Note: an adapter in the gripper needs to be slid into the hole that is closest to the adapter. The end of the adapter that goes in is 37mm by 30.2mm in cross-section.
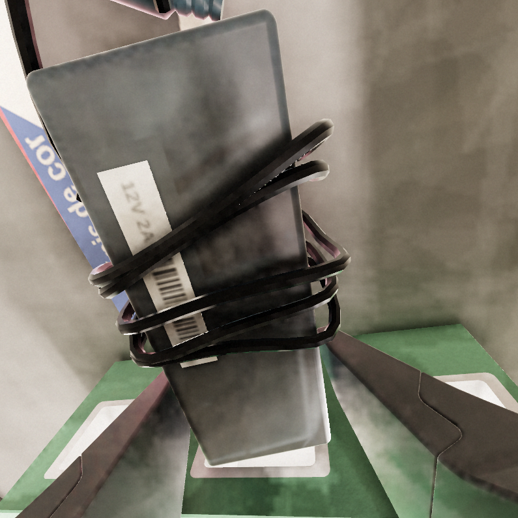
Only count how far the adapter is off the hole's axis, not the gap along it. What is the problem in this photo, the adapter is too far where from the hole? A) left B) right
B

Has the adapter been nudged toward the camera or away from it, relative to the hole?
Toward it

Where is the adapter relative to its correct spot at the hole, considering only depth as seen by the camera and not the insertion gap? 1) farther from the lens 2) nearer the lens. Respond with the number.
2

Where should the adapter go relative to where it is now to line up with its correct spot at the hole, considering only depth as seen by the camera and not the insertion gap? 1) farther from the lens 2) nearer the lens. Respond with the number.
1

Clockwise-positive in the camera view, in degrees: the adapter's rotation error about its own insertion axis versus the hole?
-11.2°
